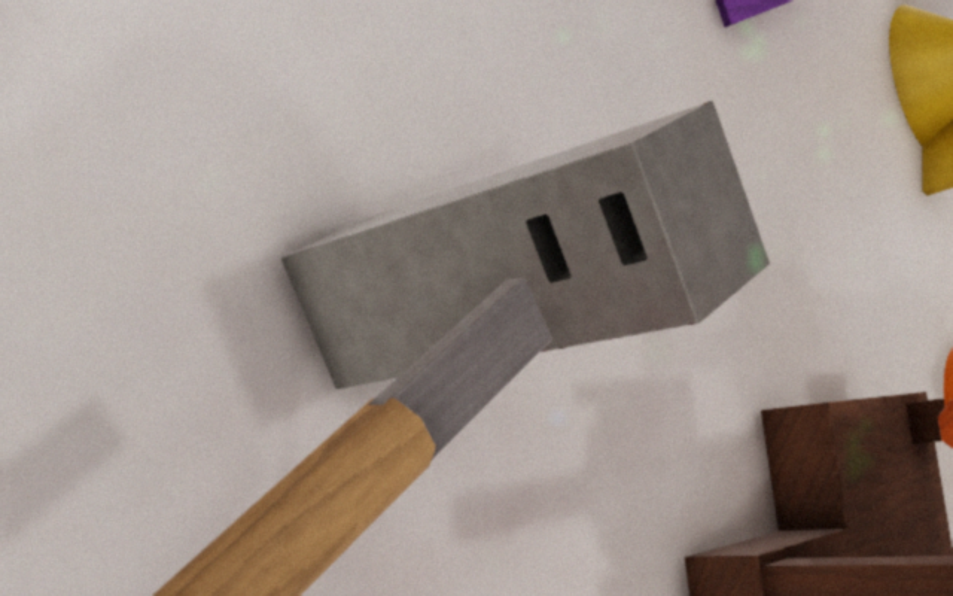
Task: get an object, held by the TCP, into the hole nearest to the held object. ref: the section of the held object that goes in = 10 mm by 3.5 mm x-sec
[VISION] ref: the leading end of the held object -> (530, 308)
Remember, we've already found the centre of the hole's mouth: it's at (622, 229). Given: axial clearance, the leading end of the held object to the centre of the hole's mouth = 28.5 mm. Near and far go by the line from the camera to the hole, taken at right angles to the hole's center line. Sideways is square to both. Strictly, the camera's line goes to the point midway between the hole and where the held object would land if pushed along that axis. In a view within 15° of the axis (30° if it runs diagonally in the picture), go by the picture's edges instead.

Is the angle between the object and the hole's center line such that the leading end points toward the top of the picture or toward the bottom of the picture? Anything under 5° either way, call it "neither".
Up
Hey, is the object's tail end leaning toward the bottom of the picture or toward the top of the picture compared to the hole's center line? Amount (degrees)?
Down, 7.9°
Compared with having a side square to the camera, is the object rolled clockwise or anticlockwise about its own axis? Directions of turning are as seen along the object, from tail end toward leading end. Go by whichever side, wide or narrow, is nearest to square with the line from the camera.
Clockwise
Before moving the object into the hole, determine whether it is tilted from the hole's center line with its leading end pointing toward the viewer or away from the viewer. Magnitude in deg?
Toward, 8.0°
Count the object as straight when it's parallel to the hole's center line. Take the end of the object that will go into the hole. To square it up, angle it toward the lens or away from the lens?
Away from the lens
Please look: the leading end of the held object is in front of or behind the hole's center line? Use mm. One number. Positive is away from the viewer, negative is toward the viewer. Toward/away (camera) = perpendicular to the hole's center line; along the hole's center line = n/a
-0.2
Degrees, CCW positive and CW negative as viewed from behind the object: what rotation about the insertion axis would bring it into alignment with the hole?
4.5°
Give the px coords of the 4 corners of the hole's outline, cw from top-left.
(597, 198), (622, 191), (648, 260), (622, 266)
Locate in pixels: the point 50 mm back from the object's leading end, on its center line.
(275, 550)
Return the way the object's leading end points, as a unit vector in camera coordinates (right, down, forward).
[0.59, -0.52, 0.62]
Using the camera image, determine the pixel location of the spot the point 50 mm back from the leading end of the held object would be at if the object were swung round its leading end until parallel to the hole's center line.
(264, 483)
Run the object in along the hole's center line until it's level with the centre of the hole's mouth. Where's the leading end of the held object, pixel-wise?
(632, 242)
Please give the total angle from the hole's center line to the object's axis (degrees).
11.2°
